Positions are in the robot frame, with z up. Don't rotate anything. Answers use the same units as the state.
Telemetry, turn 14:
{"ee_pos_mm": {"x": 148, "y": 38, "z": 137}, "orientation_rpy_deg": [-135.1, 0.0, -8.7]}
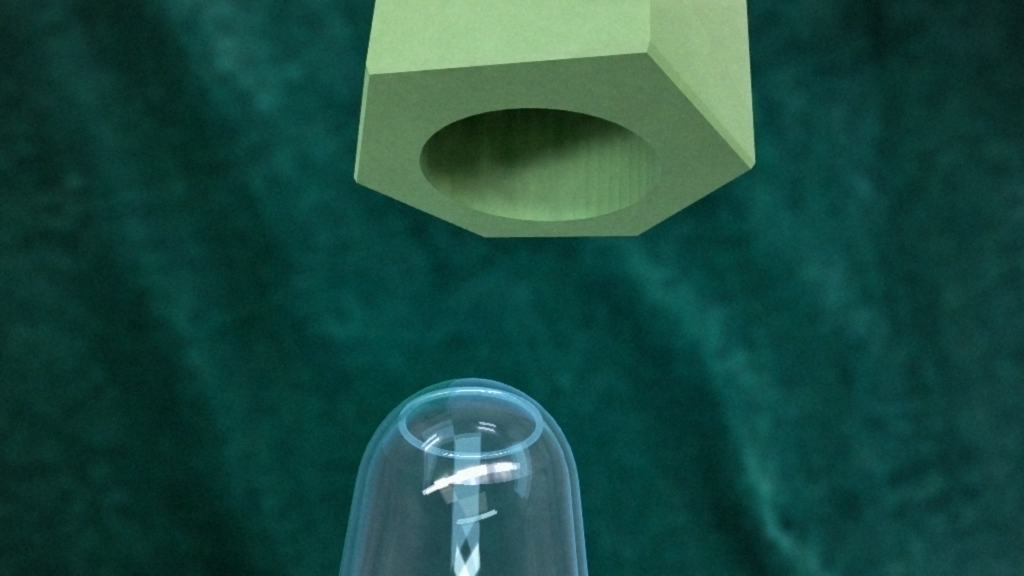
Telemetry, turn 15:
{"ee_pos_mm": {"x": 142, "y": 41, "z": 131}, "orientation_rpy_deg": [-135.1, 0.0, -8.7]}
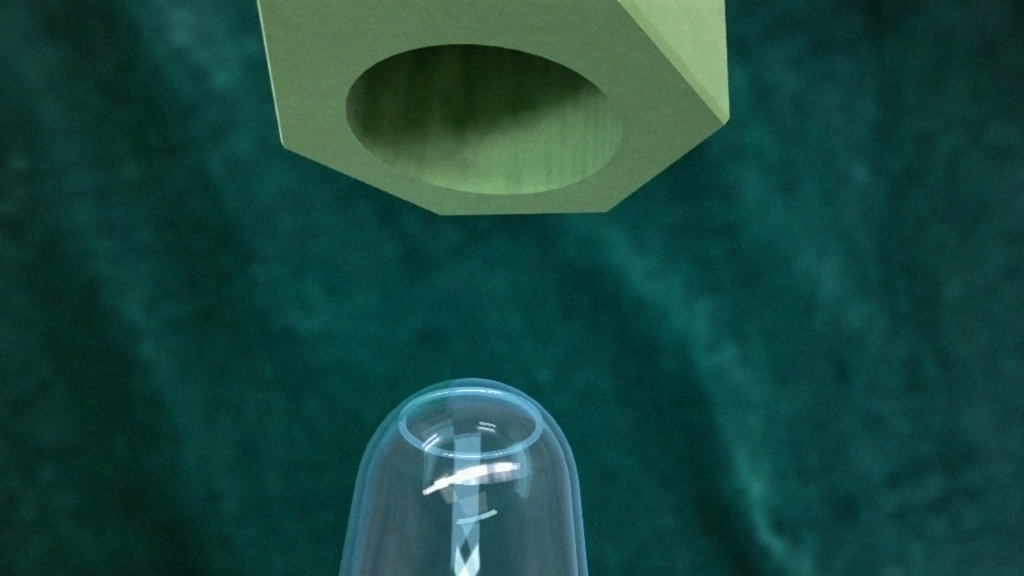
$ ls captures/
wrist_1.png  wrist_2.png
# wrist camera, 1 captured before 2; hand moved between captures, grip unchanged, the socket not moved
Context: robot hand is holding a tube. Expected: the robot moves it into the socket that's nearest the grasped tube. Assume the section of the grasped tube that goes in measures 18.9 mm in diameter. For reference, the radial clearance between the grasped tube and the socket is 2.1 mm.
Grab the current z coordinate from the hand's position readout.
131 mm
